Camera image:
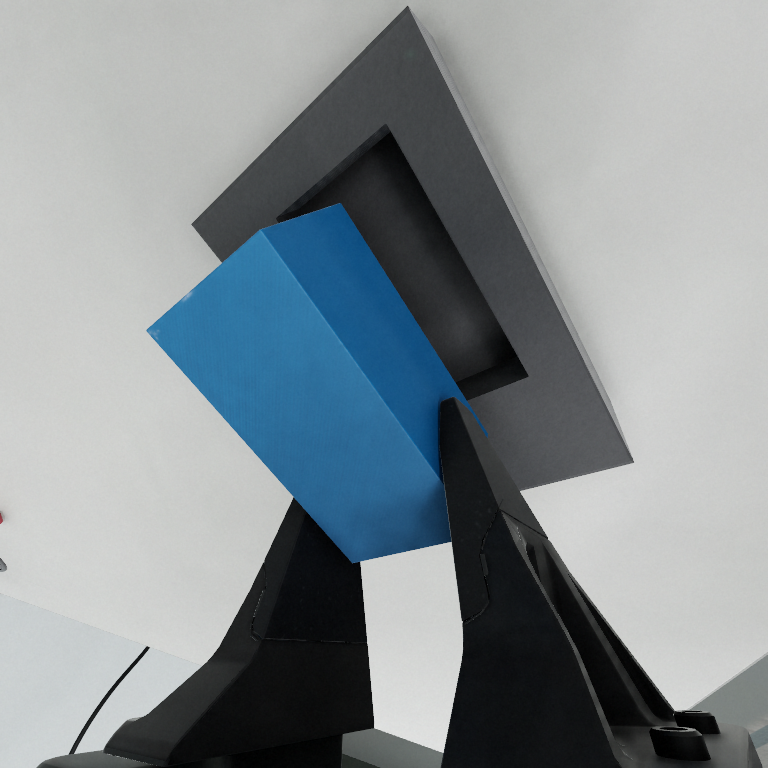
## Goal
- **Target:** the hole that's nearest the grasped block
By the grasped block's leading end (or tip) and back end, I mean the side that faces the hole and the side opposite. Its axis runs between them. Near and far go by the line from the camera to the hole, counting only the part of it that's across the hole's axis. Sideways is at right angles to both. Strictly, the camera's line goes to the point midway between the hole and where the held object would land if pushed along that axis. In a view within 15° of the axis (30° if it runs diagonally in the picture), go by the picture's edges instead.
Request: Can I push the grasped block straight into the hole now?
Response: No. Shift the grasped block 0.9 mm to the right and 18.3 mm nearer to the camera. Then push it straight in.
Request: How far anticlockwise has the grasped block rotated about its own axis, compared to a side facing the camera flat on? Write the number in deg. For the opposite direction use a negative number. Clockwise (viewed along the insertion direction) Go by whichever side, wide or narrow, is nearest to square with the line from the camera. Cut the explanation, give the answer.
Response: -24.6
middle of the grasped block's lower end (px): (368,358)
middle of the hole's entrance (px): (405,299)
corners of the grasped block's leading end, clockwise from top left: (244,280), (340,202), (488,433), (388,468)
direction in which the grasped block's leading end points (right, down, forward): [0.26, -0.50, 0.83]
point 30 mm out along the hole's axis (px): (381,343)
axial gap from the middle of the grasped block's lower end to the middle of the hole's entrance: 11.0 mm
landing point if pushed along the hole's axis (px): (377,342)
